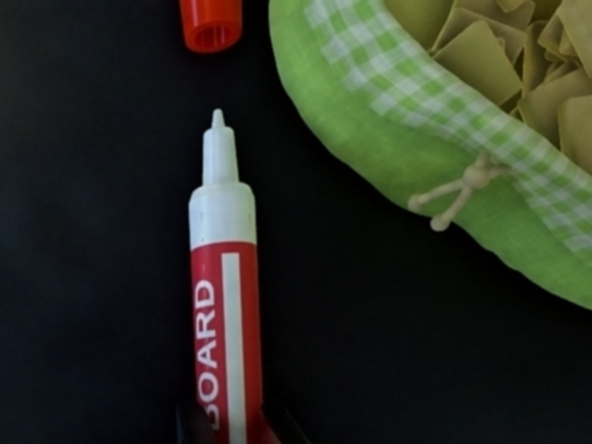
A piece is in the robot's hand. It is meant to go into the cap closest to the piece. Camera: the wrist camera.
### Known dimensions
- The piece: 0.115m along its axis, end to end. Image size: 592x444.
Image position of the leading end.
(217, 110)

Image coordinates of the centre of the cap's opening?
(213, 37)

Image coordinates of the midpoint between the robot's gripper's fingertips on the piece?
(227, 431)

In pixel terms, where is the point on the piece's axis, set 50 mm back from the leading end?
(225, 293)

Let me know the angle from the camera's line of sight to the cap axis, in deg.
61°

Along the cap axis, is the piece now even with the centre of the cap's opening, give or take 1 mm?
No

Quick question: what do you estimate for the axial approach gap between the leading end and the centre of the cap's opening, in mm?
24.2 mm

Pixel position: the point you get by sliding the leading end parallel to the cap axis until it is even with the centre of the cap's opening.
(211, 19)

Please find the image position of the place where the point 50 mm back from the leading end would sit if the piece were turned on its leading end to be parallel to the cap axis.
(230, 293)

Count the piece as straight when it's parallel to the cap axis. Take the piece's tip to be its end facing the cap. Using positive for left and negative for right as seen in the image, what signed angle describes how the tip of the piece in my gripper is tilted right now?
-2°

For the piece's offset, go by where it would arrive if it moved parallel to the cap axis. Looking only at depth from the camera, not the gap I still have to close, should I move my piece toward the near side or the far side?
Toward the far side.

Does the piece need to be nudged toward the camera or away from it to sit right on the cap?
Away from it

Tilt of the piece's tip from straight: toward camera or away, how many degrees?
Away, 2°

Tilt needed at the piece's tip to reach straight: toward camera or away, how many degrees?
Toward, 2°

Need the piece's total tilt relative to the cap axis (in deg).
2°
